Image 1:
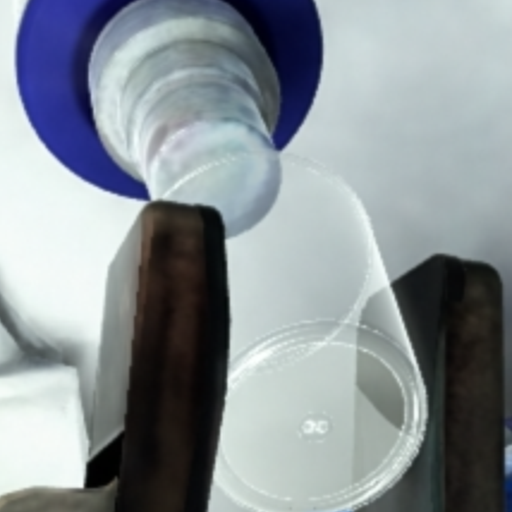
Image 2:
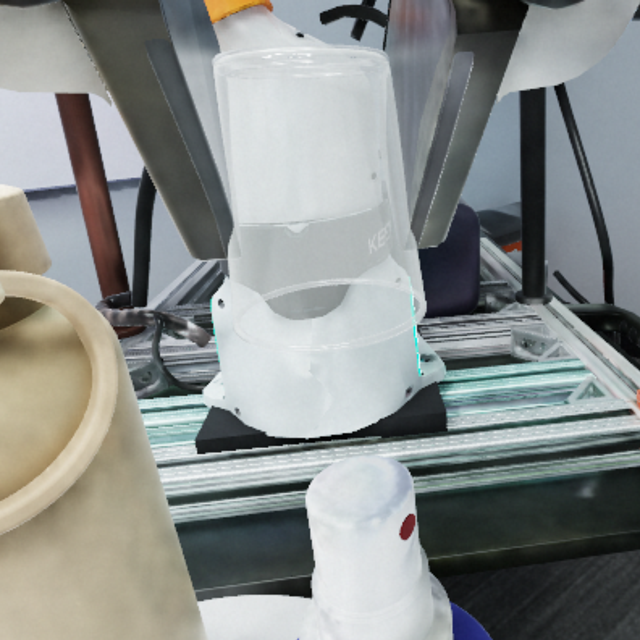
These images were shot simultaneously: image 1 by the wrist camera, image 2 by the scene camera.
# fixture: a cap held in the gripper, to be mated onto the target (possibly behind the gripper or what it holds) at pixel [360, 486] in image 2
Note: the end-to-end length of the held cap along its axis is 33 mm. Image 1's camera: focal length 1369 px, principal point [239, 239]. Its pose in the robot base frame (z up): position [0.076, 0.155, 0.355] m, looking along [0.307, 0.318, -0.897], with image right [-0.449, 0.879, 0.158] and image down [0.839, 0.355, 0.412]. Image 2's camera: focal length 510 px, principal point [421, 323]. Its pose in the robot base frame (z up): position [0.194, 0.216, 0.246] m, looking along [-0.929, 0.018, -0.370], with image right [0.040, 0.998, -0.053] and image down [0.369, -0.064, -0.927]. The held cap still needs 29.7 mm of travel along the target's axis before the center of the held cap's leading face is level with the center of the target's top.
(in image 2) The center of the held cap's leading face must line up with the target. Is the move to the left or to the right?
right
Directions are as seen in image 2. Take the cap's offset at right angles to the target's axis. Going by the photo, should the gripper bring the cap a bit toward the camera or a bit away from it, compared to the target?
A bit toward the camera, 2.1 mm.
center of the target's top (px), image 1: [216, 182]
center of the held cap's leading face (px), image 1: [252, 264]
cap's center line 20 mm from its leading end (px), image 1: [287, 355]
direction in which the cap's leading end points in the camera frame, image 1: [-0.16, -0.42, 0.89]
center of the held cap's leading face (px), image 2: [332, 312]
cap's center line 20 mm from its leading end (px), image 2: [315, 169]
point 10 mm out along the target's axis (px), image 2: [353, 434]
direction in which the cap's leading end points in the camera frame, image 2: [0.04, 0.92, 0.38]
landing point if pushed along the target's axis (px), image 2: [353, 479]
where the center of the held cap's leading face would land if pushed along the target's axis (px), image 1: [214, 166]
